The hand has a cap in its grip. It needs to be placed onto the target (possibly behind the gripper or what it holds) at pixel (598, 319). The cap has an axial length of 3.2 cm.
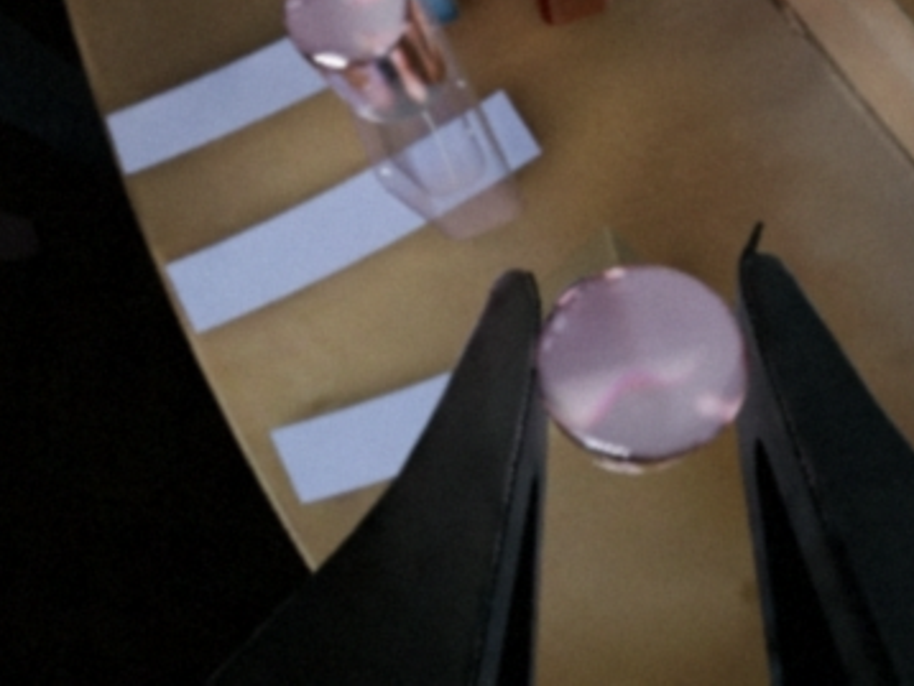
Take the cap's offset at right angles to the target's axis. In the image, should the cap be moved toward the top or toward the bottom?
Top
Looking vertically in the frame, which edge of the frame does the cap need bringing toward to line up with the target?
The top edge
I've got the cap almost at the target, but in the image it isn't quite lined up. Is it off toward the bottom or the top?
bottom
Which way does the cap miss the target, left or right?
right
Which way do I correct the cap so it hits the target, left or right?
left
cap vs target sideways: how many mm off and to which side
5 mm, right
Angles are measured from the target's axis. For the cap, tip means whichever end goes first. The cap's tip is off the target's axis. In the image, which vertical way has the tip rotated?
Down
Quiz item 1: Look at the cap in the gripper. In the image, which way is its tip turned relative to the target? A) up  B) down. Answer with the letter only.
B
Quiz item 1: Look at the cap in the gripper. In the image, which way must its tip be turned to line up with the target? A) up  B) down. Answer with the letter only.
A
